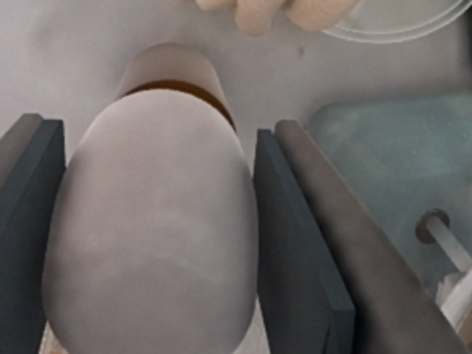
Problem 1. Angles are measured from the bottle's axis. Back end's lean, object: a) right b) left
b
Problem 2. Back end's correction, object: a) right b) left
a
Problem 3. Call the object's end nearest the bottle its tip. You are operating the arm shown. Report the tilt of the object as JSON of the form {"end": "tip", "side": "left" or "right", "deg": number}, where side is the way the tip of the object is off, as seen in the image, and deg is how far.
{"end": "tip", "side": "right", "deg": 2}
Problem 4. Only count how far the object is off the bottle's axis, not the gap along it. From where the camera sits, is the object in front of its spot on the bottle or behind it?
in front
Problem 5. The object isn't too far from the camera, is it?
No, it isn't.
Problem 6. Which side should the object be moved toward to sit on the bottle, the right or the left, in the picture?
right
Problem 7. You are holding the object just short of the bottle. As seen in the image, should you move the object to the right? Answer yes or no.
Yes
